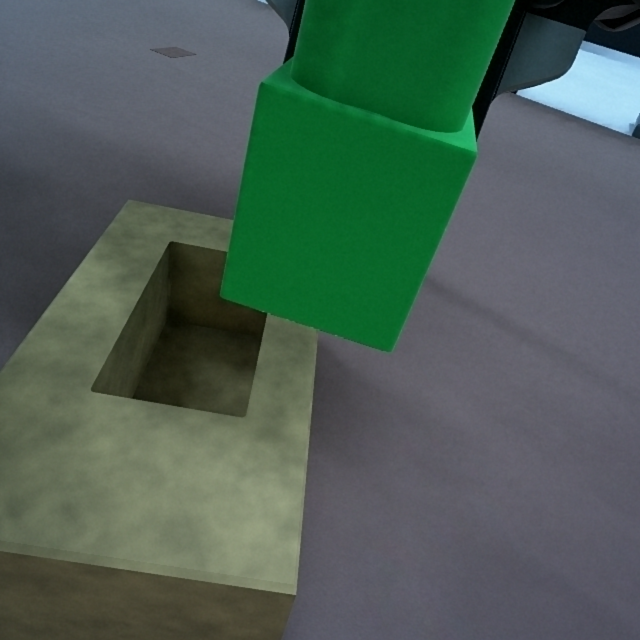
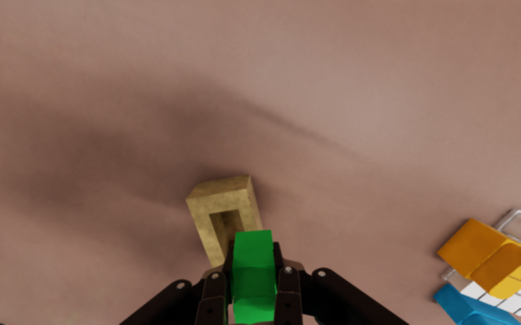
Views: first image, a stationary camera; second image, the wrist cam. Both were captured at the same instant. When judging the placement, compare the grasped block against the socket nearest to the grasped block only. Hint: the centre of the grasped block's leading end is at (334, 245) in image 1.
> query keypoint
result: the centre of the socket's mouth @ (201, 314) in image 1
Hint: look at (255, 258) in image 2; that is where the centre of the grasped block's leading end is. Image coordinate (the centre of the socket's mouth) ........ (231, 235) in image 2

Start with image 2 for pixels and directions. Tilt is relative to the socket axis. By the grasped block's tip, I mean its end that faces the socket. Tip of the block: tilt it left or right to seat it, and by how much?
Right by 3°
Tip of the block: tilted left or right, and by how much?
Left by 3°
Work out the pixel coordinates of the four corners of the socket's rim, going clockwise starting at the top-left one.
(208, 213), (238, 208), (251, 255), (224, 259)
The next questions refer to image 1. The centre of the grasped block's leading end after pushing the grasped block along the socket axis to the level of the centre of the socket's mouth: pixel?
(310, 348)
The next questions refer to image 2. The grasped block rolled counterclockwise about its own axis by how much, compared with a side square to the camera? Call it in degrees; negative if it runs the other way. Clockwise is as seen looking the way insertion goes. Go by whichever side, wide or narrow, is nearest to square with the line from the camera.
3
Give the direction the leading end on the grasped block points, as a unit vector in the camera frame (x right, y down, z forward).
[-0.04, -0.31, 0.95]
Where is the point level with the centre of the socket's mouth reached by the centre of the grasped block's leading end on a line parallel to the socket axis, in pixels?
(257, 235)
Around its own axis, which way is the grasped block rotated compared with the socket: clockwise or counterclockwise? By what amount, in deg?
8° clockwise
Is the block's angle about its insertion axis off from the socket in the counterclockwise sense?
No.
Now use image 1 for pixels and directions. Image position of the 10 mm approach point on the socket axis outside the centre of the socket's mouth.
(204, 281)
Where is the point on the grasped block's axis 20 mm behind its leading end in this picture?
(361, 158)
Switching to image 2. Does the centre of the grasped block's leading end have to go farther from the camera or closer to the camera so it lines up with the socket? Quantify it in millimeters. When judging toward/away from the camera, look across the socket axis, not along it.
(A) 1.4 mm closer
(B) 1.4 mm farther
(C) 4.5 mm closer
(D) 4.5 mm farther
D
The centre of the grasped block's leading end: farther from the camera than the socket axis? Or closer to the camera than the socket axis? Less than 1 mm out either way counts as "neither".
closer
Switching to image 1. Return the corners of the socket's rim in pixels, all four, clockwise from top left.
(170, 240), (278, 261), (245, 418), (89, 391)
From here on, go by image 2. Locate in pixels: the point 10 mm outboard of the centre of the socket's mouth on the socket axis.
(229, 242)
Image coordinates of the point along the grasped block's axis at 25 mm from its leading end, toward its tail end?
(256, 283)
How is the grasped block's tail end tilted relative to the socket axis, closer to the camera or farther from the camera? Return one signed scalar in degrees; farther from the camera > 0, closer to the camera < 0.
-1
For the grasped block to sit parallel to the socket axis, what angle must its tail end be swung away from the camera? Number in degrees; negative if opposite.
1
